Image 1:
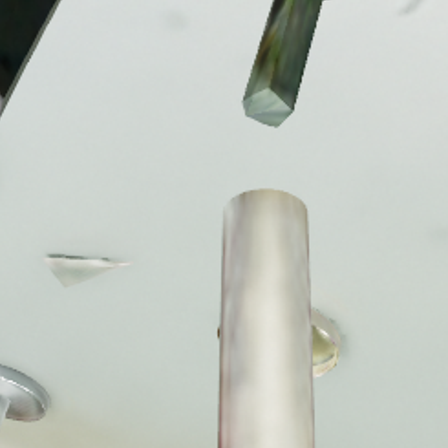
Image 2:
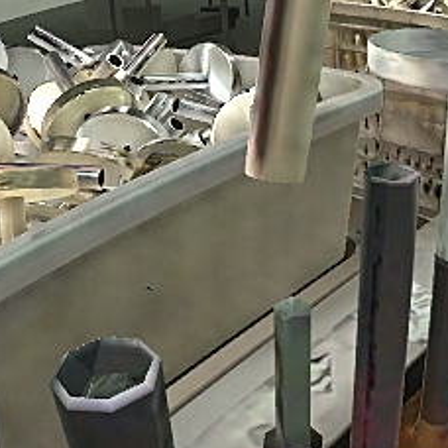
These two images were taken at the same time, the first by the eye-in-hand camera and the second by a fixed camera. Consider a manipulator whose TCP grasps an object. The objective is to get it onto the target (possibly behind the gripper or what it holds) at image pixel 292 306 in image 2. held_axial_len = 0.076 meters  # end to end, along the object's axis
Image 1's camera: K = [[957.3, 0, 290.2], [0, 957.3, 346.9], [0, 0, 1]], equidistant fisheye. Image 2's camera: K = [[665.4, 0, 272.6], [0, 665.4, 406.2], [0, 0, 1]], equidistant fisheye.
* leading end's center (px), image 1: (265, 214)
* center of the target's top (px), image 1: (266, 111)
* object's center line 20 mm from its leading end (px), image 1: (265, 335)
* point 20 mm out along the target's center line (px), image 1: (237, 198)
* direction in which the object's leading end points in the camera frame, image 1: [-0.02, -0.88, 0.47]
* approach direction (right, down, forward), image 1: [0.20, -0.83, 0.52]
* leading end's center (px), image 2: (274, 175)
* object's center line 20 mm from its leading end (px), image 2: (287, 80)
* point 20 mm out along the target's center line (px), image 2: (291, 224)
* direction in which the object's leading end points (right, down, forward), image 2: [-0.13, 0.83, 0.54]
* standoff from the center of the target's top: 27.3 mm
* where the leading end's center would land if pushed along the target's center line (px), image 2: (278, 286)
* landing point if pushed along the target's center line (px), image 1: (302, 89)
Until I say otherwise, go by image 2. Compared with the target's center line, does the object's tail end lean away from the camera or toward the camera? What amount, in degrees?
10° away
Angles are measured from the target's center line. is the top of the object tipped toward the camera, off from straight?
no
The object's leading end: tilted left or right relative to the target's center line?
left
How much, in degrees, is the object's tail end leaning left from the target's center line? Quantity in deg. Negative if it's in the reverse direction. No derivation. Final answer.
-9
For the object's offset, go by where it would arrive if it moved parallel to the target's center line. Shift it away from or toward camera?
Toward
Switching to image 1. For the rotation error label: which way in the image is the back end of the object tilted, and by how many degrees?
Right, 13°
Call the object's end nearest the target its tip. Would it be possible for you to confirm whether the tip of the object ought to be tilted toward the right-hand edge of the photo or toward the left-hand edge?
It ought to be tilted toward the right-hand edge.
